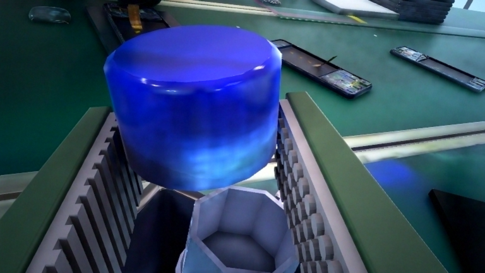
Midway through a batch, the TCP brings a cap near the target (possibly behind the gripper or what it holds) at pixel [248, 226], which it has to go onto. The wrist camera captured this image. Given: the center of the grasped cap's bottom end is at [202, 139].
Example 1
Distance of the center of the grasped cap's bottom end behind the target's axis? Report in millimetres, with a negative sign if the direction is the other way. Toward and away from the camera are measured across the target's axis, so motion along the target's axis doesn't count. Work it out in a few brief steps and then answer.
Bottom at [202, 139], target at [248, 226]
Gap along the axis ≈ 16.6 mm
Pushed straight on, it lands at [192, 191]
Its miss has a component of 19.2 px away from the viewer
Scale that way ≈ 2.94 px/mm
Offset = 19.2 / 2.94 = 6.5 mm
Final answer: 6.5
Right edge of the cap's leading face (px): [277, 145]
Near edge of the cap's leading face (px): [181, 190]
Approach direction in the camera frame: [-0.22, 0.80, 0.55]
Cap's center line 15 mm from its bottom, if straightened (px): [213, 81]
